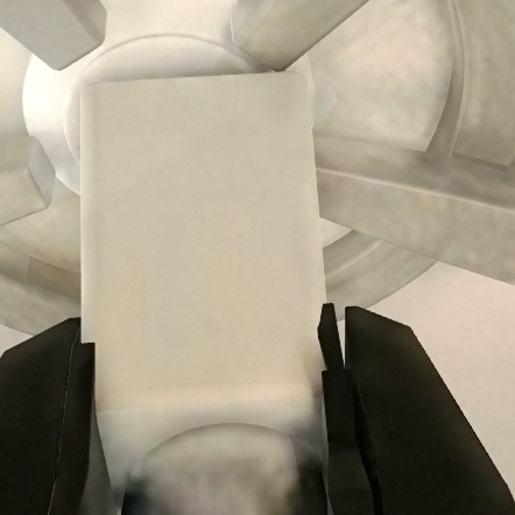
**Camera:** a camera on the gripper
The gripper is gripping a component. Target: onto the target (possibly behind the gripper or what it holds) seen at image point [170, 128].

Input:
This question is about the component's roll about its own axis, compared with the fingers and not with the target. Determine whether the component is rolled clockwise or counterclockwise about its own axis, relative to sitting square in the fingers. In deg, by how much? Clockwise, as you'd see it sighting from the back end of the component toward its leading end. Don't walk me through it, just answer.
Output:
clockwise, 1°

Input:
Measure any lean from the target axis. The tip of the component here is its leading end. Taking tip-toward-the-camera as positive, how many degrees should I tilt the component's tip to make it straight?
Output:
-4 degrees

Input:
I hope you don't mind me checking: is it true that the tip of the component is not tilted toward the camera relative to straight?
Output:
No
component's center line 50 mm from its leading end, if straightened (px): x=206, y=405

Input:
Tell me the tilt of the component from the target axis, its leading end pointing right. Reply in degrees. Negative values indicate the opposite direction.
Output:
-1

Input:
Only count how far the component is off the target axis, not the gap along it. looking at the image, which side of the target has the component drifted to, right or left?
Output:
right
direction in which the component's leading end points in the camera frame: [-0.07, -0.69, 0.72]
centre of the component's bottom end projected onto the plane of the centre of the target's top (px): x=198, y=126
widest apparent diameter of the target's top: 213 px
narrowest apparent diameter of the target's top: 170 px
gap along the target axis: 9 mm

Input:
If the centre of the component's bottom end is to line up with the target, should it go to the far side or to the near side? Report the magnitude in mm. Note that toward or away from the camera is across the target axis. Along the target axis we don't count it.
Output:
0 mm
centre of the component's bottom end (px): x=199, y=158
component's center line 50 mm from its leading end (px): x=211, y=422
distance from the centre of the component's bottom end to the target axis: 5 mm
